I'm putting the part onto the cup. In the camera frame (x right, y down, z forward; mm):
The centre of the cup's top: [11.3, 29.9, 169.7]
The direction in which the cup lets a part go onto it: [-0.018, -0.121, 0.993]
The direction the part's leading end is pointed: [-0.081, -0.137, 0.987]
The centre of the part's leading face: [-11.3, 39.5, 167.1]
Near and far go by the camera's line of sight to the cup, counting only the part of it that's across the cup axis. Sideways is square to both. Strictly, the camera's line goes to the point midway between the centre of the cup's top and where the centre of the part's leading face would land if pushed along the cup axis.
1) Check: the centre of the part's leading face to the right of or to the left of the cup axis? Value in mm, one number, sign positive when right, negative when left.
-23.1
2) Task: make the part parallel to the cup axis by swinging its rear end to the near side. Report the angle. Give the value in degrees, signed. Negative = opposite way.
+1
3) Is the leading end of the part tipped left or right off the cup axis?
Left
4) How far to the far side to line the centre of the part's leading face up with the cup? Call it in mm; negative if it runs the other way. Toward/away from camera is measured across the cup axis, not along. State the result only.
-8.0
